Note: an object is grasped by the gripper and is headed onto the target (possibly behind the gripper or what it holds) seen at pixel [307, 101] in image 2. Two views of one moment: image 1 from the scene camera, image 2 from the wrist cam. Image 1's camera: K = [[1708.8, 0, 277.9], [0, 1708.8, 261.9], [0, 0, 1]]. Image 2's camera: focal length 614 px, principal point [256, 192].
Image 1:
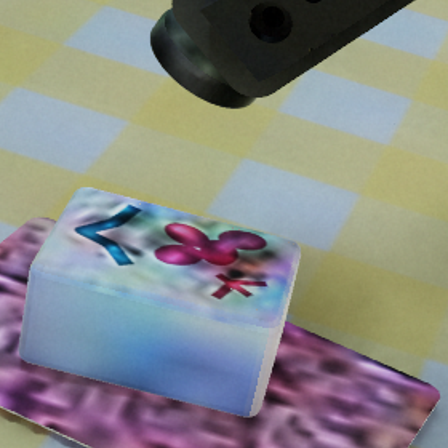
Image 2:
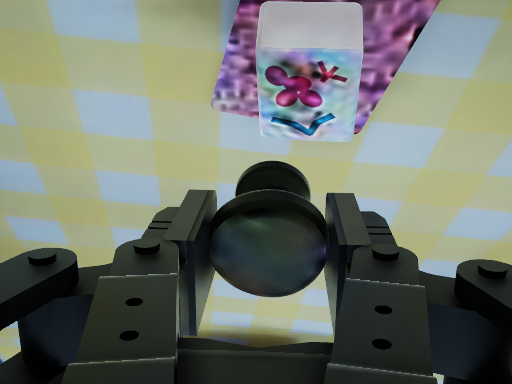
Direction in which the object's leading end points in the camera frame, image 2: [0.05, -0.57, 0.82]
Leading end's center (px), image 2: [273, 191]
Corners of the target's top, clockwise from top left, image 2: [253, 49], [364, 51], [352, 144], [260, 141]

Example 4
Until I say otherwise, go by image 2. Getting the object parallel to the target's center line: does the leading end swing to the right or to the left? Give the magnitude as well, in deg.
Right, 1 deg
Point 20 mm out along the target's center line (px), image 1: [192, 149]
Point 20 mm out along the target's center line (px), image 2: [304, 155]
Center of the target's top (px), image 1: [172, 250]
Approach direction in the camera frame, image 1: [-0.20, 0.83, 0.52]
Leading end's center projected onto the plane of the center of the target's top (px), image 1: [171, 224]

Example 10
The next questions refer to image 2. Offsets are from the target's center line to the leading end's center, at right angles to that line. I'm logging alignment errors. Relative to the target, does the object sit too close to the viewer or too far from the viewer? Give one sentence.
It sits too far from the viewer.

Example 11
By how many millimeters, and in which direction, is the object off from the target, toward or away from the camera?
2.4 mm away from the camera
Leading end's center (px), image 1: [201, 66]

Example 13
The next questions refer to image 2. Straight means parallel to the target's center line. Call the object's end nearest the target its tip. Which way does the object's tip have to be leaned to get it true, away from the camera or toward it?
Toward

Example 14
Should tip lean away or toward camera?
toward
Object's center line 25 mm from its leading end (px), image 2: [270, 248]
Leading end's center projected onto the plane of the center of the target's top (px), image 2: [279, 104]
